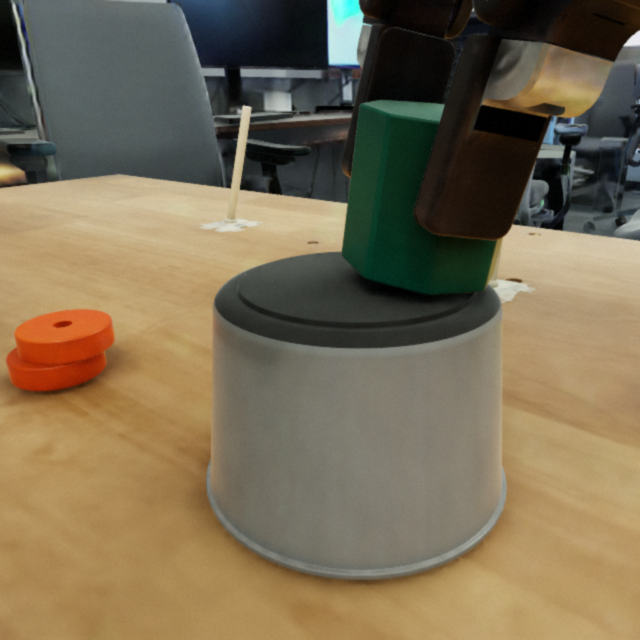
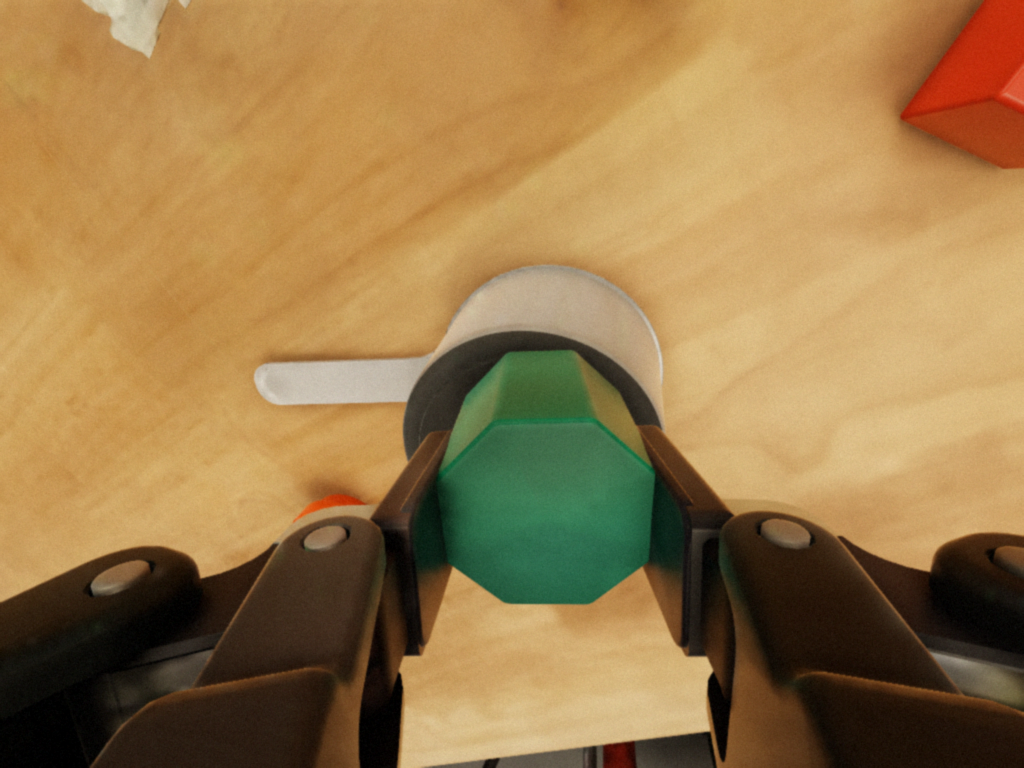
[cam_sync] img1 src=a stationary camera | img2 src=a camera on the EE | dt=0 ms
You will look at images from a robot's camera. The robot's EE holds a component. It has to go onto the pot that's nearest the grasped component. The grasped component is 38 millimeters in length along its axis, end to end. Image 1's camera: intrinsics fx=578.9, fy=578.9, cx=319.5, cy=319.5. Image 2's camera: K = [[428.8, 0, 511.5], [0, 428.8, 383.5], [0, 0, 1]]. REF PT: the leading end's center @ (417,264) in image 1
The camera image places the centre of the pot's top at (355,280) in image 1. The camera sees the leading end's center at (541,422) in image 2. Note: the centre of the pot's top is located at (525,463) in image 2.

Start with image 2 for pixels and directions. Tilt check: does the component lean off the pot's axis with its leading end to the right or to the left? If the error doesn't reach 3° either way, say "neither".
left
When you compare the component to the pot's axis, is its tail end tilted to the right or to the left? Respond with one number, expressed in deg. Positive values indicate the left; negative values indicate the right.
-6
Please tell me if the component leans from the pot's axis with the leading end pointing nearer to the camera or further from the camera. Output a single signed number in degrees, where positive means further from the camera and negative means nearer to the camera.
6
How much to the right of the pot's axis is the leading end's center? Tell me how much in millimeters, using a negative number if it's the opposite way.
1.6
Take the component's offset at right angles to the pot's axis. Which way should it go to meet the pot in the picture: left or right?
Left
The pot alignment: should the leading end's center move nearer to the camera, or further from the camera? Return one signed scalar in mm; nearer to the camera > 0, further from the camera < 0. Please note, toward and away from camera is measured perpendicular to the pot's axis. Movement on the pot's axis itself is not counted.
-16.0
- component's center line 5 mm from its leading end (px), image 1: (420,246)
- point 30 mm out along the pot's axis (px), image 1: (356,162)
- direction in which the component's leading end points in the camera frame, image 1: [-0.10, 0.89, 0.45]
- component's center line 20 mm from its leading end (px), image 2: (543,465)
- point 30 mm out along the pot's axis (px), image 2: (504,545)
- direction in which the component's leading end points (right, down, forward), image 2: [0.05, -0.35, 0.93]
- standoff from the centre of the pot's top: 3.8 mm
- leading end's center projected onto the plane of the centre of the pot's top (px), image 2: (543,415)
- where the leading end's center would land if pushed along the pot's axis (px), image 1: (416,278)
